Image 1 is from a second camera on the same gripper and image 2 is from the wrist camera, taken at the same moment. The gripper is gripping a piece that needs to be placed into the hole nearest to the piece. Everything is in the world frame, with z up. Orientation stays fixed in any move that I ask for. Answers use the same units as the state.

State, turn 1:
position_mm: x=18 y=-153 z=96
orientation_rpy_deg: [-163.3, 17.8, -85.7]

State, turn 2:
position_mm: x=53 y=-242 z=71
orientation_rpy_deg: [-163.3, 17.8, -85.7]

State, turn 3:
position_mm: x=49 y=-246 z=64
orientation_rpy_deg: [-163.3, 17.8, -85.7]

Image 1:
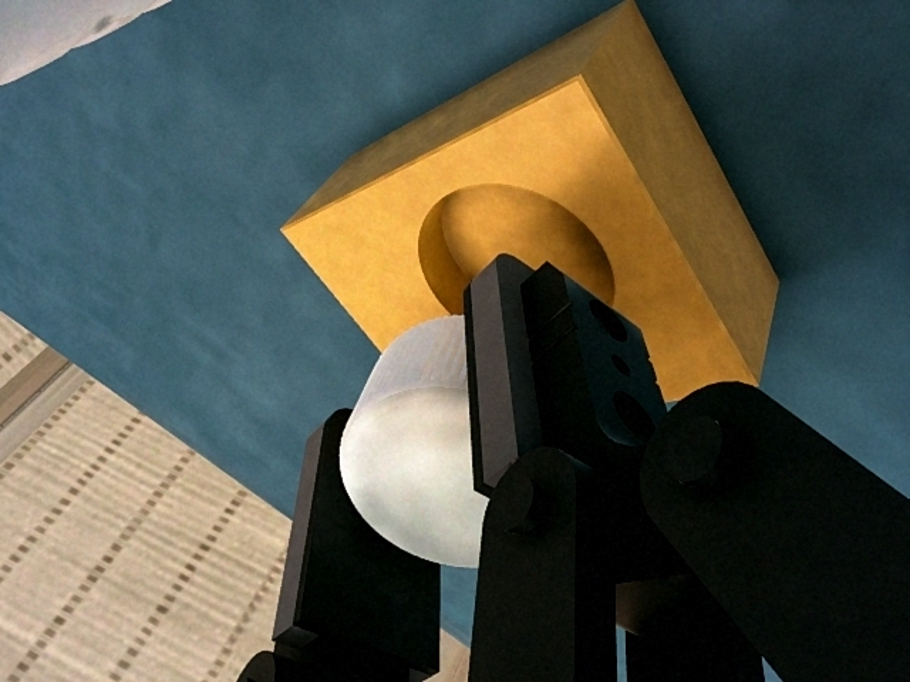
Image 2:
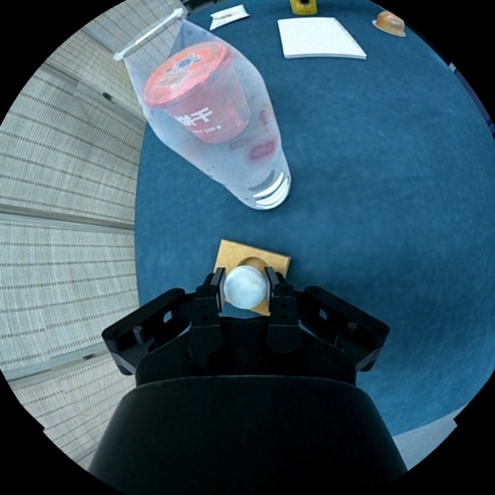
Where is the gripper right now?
x=49 y=-246 z=64
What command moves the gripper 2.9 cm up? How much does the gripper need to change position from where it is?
x=0 y=0 z=29
